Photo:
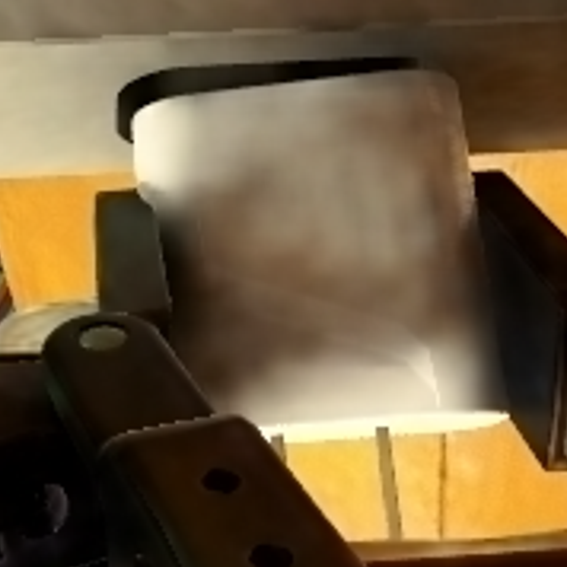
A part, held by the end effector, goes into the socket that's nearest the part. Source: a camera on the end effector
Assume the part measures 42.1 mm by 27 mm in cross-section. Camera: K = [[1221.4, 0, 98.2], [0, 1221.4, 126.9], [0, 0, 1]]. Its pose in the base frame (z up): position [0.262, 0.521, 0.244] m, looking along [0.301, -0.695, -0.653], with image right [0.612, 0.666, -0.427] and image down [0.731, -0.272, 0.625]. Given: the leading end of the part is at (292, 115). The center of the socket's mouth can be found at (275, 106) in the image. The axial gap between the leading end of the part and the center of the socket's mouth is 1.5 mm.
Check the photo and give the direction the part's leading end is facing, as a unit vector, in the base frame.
[-0.63, 0.00, -0.78]

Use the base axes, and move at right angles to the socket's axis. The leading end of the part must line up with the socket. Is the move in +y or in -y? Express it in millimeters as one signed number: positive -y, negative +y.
1.5

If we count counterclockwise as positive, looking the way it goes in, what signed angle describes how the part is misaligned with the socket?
10°

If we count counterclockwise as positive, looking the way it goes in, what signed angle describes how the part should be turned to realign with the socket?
-10°

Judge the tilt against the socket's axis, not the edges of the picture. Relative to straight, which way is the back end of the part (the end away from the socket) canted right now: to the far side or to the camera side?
Far side

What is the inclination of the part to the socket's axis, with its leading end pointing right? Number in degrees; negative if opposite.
0

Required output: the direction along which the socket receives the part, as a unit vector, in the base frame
[-0.59, -0.05, -0.81]

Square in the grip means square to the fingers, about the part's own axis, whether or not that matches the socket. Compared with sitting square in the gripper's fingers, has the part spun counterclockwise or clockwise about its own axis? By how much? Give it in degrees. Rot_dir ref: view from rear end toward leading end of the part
11° counterclockwise

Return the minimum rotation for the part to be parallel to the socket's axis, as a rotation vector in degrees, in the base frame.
[-2, -3, 2]

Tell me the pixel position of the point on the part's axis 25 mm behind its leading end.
(313, 300)

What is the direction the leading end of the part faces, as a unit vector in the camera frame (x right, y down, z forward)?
[-0.06, -0.95, 0.32]

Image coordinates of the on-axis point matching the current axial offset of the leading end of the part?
(277, 116)

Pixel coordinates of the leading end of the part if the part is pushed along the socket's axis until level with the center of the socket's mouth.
(291, 105)

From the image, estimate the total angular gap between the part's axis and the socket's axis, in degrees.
4
